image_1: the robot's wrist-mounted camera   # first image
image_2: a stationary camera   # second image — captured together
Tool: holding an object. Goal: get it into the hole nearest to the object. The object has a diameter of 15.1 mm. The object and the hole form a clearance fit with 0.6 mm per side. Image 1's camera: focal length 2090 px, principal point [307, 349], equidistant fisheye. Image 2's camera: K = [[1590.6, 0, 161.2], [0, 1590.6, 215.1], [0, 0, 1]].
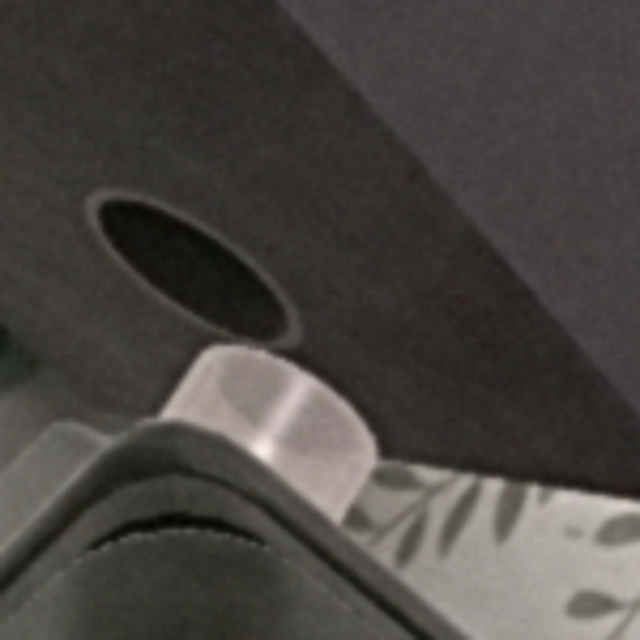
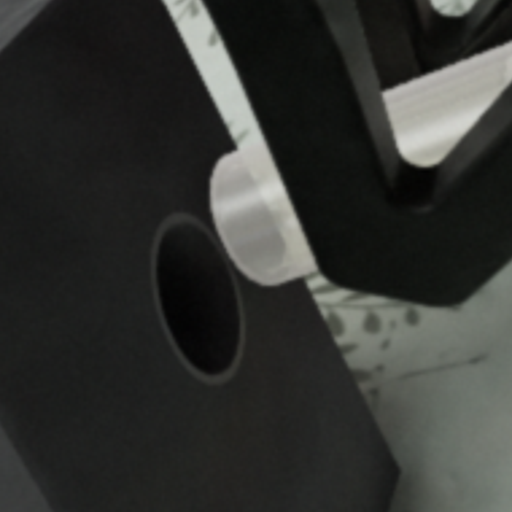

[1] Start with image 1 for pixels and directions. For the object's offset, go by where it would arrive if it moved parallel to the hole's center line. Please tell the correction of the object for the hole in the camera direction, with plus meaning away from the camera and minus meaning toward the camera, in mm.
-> -5.2 mm
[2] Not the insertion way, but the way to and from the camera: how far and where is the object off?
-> 5.2 mm too far from the camera
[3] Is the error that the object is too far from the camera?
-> Yes
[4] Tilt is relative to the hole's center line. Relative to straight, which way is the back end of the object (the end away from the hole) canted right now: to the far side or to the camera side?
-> Camera side
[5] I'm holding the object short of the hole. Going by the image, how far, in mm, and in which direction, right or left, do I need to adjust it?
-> 11.4 mm, left
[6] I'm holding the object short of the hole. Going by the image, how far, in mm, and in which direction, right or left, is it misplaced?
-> 11.4 mm, right
